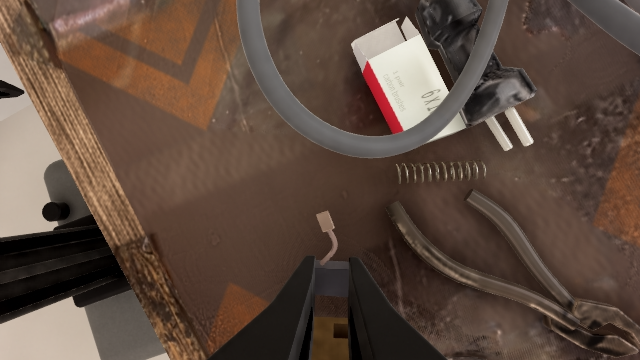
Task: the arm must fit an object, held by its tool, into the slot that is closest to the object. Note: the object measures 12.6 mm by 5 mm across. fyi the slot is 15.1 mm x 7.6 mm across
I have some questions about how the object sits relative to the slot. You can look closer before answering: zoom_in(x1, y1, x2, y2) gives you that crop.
zoom_in(200, 110, 450, 360)
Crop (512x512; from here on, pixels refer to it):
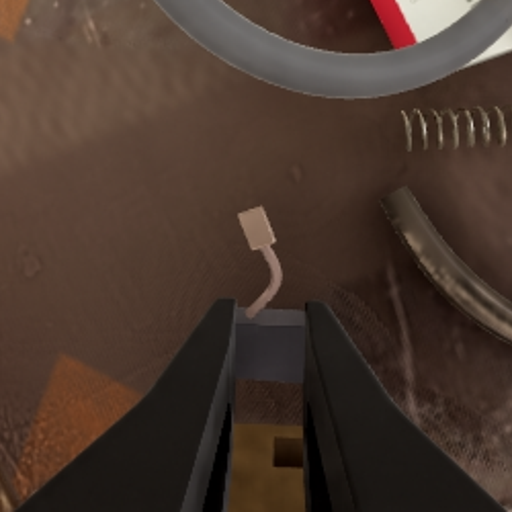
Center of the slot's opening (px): (312, 453)
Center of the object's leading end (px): (269, 372)
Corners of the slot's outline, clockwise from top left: (272, 436), (351, 439), (355, 470), (272, 467)
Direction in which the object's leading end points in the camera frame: [0.02, 0.96, 0.29]
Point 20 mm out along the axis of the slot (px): (315, 364)
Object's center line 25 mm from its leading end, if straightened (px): (270, 232)
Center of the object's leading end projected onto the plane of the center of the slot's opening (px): (268, 505)

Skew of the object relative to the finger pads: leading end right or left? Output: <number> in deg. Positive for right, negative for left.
2

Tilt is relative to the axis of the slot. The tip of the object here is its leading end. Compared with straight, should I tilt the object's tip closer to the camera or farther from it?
Farther from the camera.

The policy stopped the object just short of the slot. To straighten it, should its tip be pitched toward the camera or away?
Its tip should be pitched away from the camera.

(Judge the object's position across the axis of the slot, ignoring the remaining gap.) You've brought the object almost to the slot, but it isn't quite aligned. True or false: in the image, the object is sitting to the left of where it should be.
True

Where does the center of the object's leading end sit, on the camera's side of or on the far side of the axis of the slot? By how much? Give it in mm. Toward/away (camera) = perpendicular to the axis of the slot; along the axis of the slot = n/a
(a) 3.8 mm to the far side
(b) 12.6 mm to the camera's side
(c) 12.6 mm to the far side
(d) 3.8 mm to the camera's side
b

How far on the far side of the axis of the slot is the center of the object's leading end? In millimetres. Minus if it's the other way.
-12.6

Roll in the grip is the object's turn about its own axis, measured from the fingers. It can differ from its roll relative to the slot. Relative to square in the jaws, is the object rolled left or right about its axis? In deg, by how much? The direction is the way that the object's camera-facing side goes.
Left, 6°

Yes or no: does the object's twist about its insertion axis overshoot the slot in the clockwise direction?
Yes

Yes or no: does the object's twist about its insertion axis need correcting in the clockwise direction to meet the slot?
No
